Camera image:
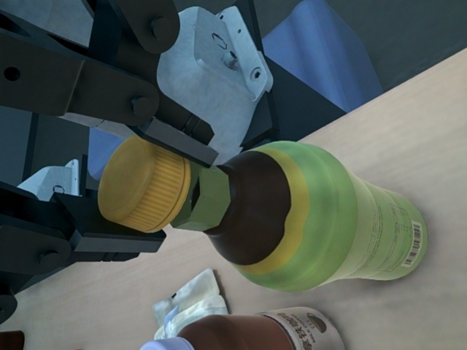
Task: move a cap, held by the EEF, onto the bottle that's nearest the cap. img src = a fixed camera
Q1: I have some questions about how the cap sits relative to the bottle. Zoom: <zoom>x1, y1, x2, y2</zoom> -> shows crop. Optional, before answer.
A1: <zoom>110, 120, 250, 260</zoom>
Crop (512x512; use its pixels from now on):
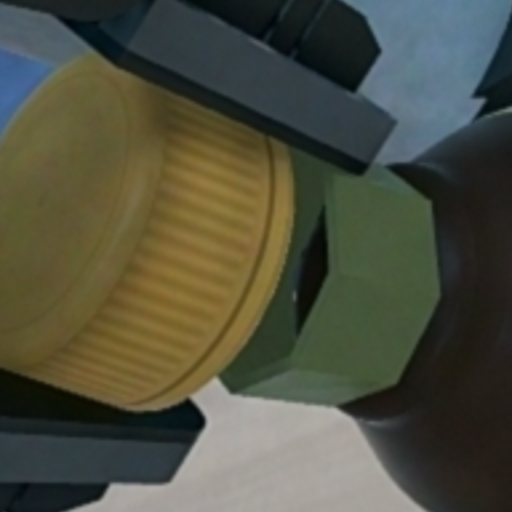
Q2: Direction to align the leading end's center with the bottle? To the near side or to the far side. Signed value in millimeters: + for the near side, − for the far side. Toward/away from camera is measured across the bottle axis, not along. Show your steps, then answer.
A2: Leading end at (188, 254), bottle at (257, 262)
Gap along the axis ≈ 6.1 mm
Pushed straight on, it lands at (240, 265)
Its miss has a component of 15.6 px to the far side
Scale that way ≈ 5.56 px/mm
Offset = 15.6 / 5.56 = 2.8 mm
Final answer: 2.8
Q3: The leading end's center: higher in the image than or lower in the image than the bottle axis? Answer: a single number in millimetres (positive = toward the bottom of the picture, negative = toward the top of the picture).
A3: 0.7
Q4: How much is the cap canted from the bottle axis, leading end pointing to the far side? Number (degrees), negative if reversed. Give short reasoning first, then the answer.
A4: Leading end at (188, 254)
10 mm back along its center line: (103, 220)
If it were straight, that would be at (96, 234)
The difference has a component of 2.4 px to the near side
At about 5.04 px/mm, that's 2.4 / 5.04 = 0.5 mm
Its back end leans asin(0.5 / 10) = 3° that way, so its leading end points to the far side
Final answer: 3
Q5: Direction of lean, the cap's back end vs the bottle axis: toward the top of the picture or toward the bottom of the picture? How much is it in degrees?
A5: 8° up
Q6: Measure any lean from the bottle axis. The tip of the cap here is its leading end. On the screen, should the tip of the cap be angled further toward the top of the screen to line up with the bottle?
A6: Yes
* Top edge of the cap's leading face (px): (242, 105)
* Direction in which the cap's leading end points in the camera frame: [0.64, 0.34, 0.69]
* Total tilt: 8°
